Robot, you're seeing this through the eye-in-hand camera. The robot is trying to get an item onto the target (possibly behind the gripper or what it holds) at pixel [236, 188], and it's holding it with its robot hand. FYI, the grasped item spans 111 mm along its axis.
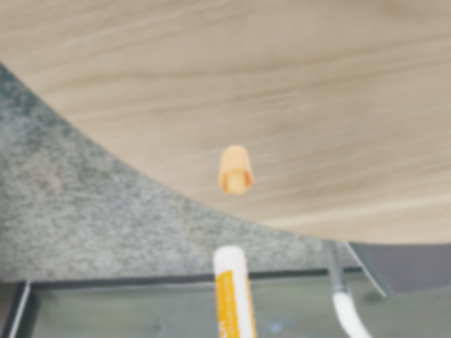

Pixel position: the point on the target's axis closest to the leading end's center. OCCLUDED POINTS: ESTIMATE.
(238, 231)

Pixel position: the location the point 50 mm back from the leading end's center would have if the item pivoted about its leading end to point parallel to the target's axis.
(231, 333)

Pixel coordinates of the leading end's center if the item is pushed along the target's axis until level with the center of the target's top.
(227, 214)

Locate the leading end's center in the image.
(228, 256)

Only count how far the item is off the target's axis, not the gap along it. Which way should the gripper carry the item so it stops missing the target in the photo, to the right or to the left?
It should carry it to the right.

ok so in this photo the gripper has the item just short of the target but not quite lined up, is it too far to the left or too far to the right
too far to the left

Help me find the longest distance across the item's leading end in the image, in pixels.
31 px

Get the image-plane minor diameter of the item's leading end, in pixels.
20 px

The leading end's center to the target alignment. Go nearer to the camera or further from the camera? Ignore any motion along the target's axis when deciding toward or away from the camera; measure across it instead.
Nearer

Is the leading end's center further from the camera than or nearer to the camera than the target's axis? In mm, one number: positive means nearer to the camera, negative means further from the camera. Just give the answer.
-19.0

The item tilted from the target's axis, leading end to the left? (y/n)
Yes

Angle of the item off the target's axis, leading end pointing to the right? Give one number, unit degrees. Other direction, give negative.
-3.5

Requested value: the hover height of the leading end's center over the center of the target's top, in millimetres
33.8 mm

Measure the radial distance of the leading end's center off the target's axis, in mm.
19.7 mm
